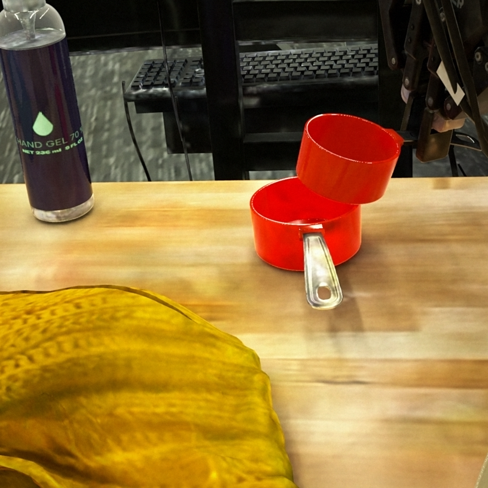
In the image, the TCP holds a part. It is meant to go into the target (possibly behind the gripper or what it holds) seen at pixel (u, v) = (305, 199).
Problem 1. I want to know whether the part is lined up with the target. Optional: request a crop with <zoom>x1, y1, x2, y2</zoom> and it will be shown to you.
<zoom>218, 40, 488, 310</zoom>
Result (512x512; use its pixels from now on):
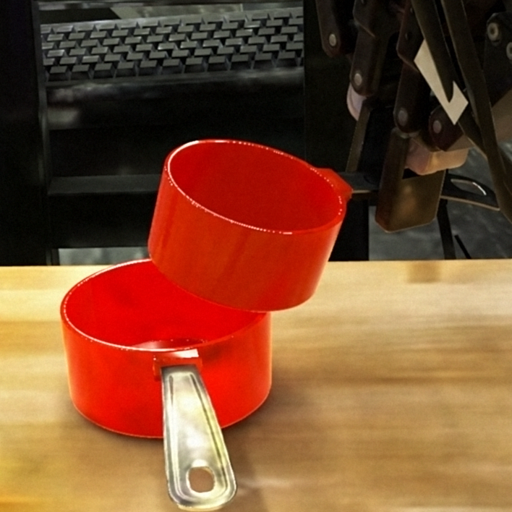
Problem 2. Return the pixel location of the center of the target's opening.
(165, 301)
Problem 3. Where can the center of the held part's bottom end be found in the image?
(232, 266)
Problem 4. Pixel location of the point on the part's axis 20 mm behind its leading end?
(246, 216)
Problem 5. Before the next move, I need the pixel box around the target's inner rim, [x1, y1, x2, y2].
[66, 258, 264, 348]
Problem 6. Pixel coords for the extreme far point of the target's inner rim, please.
(164, 258)
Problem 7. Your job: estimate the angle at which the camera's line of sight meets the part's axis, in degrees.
61
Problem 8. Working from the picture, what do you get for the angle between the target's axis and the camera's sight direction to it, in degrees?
64
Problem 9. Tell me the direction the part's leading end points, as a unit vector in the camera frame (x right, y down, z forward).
[-0.19, 0.81, 0.55]
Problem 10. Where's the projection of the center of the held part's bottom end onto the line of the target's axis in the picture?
(163, 274)
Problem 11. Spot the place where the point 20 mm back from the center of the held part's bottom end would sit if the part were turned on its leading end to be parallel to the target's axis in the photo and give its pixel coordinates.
(229, 212)
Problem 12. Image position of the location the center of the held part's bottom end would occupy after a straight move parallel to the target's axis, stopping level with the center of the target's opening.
(233, 293)
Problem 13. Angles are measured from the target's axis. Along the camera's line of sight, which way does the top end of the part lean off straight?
Toward the camera
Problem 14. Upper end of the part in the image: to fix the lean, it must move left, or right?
left
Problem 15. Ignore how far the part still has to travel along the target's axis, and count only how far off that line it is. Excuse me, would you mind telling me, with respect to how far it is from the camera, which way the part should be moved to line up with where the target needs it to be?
Nearer the camera
